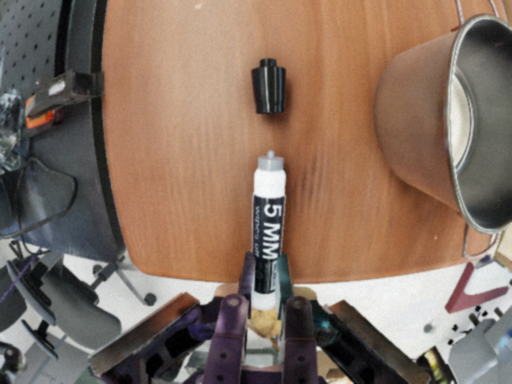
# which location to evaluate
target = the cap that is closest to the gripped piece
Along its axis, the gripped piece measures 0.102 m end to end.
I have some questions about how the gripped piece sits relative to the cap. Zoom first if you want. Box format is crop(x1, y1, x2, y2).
crop(190, 90, 360, 260)
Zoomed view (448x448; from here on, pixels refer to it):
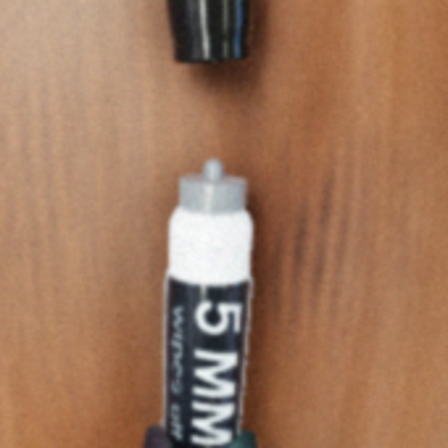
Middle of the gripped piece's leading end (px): [214, 159]
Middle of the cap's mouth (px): [212, 61]
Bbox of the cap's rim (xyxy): [176, 59, 247, 63]
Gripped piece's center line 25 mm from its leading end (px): [208, 281]
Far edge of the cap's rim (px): [212, 62]
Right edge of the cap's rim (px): [247, 60]
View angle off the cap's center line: 88°
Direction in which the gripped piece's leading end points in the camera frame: [0.03, -0.95, -0.30]
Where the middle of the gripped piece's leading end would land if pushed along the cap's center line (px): [210, 60]
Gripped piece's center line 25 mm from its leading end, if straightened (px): [217, 280]

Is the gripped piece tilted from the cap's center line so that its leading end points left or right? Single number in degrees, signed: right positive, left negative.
4

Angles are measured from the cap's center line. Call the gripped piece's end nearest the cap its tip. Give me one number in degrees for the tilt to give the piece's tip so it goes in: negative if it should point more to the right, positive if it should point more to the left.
+4°
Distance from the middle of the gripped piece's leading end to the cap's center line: 3 mm
